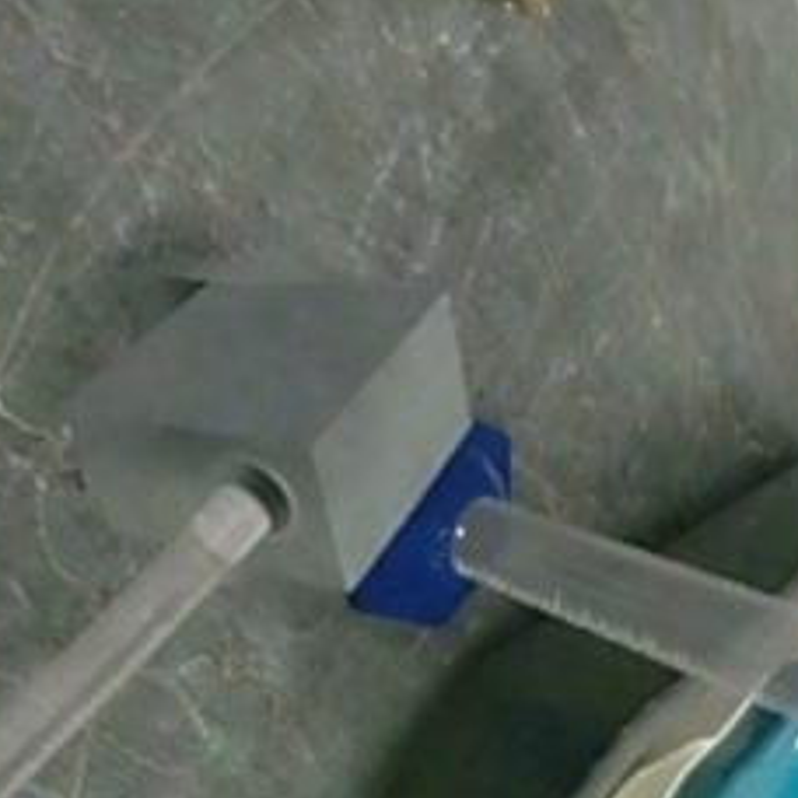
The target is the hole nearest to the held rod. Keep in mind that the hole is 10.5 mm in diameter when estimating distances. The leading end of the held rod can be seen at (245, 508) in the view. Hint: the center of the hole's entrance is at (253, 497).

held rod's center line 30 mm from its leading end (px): (65, 695)
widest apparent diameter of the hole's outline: 90 px
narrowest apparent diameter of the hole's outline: 54 px
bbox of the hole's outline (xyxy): [216, 460, 291, 534]
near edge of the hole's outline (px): (272, 476)
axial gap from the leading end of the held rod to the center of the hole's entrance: 2 mm
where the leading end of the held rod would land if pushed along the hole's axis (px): (252, 500)
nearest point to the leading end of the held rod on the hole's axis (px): (245, 506)

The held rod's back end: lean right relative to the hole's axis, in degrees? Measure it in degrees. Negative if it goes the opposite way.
-0.1

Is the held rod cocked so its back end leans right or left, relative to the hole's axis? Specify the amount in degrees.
left, 0.1 degrees

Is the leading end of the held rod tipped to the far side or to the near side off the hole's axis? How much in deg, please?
near side, 11.1 degrees
